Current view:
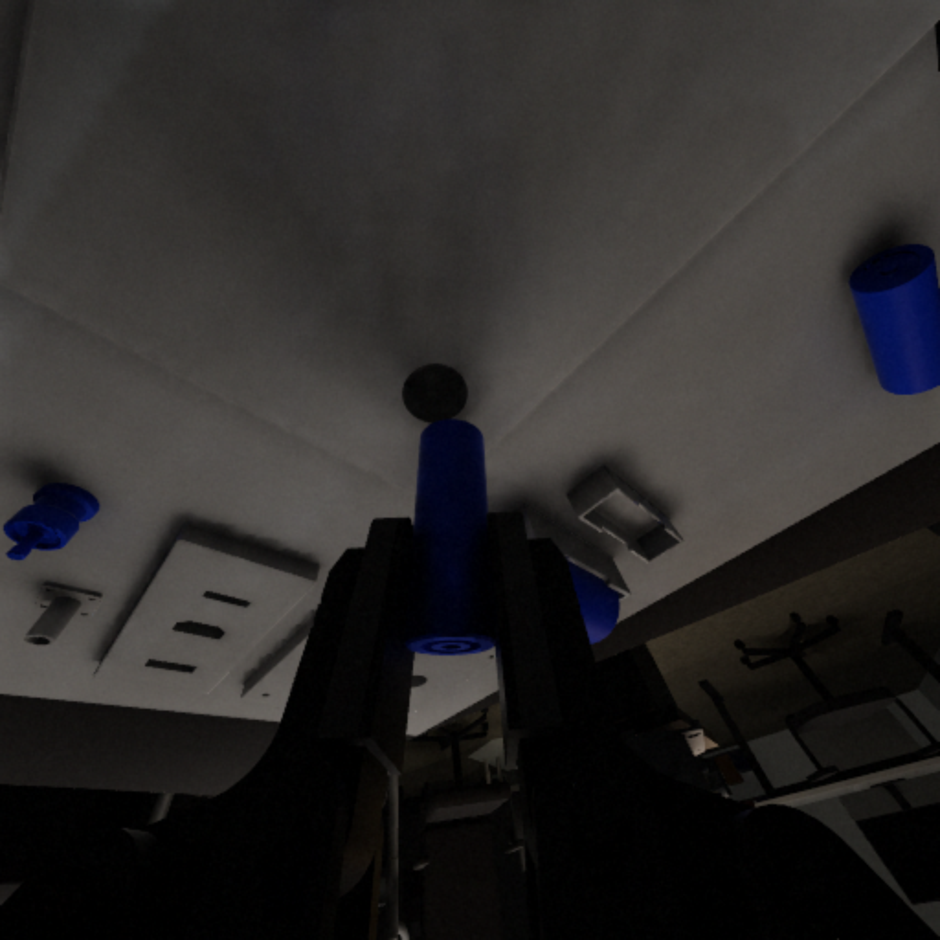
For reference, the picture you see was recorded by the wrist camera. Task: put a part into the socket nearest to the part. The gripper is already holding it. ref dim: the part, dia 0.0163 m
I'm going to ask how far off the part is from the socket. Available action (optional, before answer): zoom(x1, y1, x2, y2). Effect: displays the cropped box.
zoom(230, 340, 630, 740)
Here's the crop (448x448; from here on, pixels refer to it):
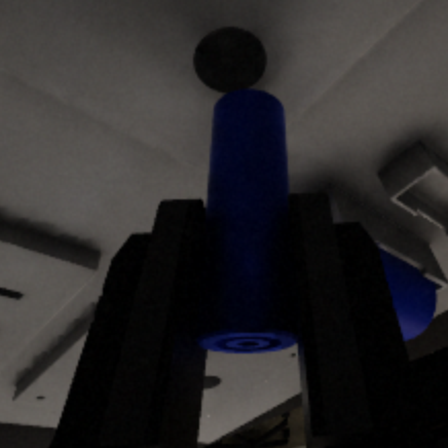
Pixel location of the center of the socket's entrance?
[230, 62]
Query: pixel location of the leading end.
[248, 112]
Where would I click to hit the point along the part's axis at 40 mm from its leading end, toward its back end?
[248, 288]
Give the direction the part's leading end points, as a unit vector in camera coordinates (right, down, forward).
[-0.03, -0.80, 0.60]
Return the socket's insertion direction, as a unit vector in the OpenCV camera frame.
[-0.14, -0.63, 0.76]
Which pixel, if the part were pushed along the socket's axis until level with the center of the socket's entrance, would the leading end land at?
[245, 91]
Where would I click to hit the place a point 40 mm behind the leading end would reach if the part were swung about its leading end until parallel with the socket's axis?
[275, 260]
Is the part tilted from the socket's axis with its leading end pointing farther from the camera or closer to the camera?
Closer
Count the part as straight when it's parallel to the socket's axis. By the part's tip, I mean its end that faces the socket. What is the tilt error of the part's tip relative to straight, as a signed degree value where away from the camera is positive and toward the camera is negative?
-13.1°
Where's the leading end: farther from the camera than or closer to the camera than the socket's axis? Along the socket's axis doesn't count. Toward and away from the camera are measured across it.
Farther
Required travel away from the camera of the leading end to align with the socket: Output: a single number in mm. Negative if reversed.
-8.5
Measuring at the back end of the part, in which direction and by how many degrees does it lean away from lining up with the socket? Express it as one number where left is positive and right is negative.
+7.6°
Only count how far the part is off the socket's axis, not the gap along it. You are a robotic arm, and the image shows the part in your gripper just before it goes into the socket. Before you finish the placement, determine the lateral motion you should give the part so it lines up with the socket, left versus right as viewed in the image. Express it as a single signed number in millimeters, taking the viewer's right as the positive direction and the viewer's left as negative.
-2.4 mm
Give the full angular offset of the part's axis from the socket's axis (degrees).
15.1 degrees
